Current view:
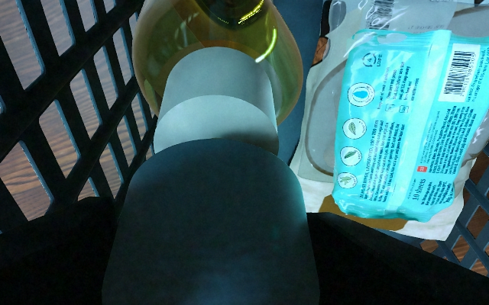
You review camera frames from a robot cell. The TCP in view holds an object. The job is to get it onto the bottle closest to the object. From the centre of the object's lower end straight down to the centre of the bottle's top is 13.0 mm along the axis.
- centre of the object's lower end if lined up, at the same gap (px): [215, 195]
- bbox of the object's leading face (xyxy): [127, 137, 302, 255]
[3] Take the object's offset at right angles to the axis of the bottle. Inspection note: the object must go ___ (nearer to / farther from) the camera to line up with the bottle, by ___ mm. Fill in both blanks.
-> Nearer to, 3.1 mm
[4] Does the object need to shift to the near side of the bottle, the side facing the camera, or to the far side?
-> near
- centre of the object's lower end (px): [216, 205]
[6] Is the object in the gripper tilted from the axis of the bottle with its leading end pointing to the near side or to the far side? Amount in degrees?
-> near side, 1°
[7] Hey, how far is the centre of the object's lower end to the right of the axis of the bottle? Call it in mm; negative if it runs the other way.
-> 0.2
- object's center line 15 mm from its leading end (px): [213, 274]
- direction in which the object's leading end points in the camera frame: [-0.03, -0.64, 0.76]
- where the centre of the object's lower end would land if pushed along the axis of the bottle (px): [217, 162]
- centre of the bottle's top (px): [217, 152]
